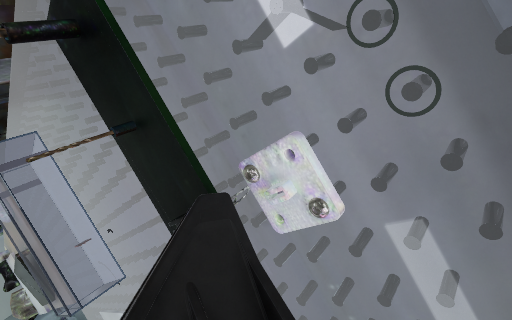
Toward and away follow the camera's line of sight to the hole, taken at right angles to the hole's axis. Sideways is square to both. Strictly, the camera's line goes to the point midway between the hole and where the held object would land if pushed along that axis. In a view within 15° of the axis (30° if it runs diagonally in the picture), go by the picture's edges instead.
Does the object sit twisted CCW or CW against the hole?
It sits twisted 30° CCW.
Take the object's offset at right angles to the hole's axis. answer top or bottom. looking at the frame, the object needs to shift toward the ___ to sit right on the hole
bottom
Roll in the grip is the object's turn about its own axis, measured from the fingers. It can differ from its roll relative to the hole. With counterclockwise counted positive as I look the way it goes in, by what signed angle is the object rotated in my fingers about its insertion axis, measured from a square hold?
16°
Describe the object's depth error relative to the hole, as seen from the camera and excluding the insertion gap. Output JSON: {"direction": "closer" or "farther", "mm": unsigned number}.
{"direction": "farther", "mm": 2}
